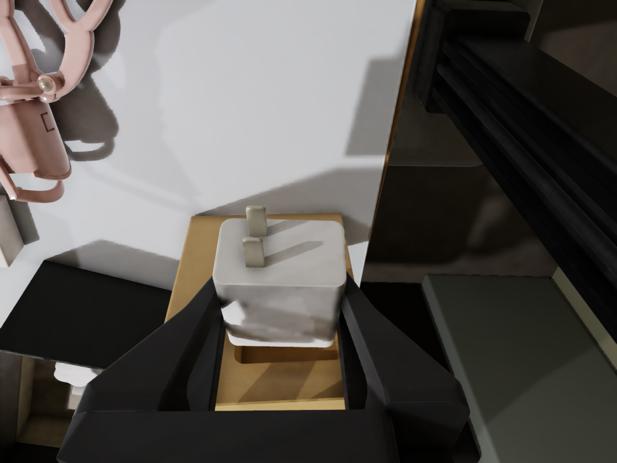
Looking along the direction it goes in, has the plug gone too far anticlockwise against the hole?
No
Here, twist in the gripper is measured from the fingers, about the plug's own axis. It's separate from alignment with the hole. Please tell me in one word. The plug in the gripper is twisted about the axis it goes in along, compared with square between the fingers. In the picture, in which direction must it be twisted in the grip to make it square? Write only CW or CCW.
CCW
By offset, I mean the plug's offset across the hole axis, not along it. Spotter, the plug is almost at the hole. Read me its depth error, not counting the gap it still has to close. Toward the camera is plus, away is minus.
+2.0 mm
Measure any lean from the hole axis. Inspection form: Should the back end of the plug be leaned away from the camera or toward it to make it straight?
The back end should be leaned 15° away from the camera.
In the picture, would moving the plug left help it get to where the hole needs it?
No
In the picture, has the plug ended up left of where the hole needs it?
Yes
